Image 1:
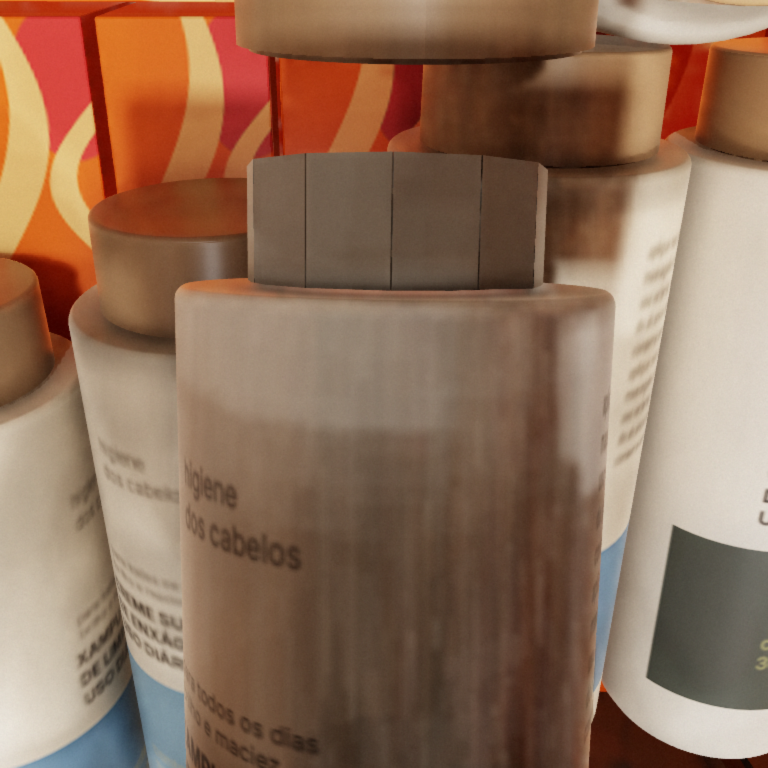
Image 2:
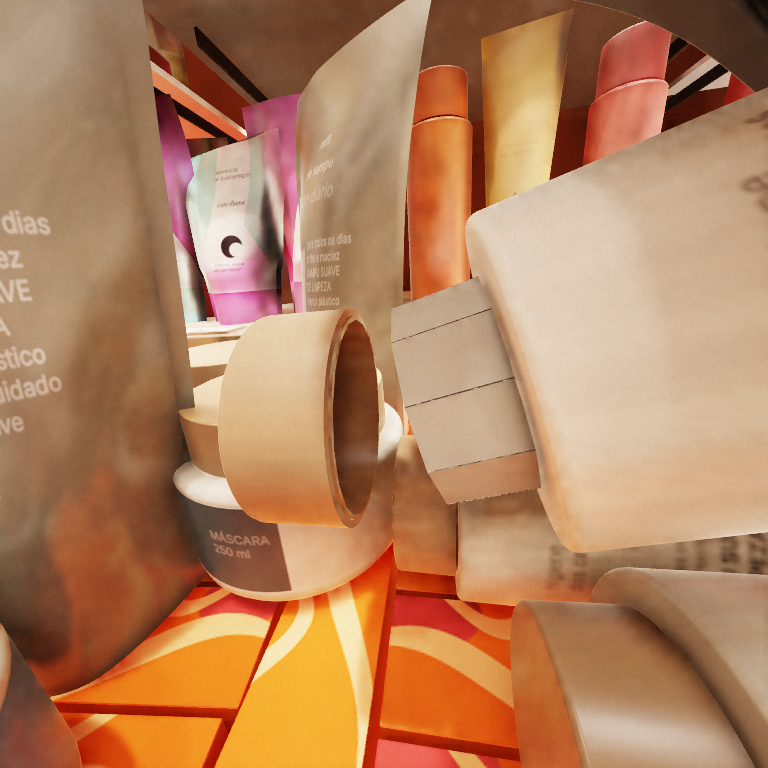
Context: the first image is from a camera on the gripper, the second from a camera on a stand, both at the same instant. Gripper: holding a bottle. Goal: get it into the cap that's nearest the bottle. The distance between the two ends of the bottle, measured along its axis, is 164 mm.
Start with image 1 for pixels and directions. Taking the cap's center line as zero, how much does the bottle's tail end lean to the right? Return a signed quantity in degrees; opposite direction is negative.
0

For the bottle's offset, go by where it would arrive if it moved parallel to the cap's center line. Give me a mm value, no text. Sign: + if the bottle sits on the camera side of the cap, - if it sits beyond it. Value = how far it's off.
4.4

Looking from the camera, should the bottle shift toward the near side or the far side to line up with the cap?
Far side

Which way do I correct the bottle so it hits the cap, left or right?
right

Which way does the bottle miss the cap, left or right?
left

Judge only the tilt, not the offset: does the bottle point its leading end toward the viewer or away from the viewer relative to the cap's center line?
away

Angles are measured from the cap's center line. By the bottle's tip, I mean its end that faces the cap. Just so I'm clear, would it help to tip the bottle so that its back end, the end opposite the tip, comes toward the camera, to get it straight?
No
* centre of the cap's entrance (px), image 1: (414, 47)
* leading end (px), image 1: (396, 166)
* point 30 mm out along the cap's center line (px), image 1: (410, 269)
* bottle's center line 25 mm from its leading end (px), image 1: (393, 354)
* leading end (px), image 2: (427, 401)
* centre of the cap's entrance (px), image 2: (362, 414)
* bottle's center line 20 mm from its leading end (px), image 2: (532, 373)
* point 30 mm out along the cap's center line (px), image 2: (505, 412)
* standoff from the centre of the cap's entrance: 14.4 mm
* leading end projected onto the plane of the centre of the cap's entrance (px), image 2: (357, 402)
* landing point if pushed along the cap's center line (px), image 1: (397, 50)
